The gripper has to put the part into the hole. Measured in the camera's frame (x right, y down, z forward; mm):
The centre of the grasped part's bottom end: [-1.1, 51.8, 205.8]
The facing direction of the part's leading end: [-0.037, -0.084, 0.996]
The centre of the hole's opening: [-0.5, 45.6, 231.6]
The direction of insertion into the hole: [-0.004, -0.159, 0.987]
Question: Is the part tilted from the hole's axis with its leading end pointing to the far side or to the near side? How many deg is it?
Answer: Far side, 4.4°

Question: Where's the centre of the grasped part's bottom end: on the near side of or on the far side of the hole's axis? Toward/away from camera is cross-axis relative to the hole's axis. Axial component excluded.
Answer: Far side

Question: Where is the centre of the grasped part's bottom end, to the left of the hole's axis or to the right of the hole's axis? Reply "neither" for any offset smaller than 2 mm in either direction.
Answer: neither

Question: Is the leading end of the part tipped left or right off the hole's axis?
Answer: Left
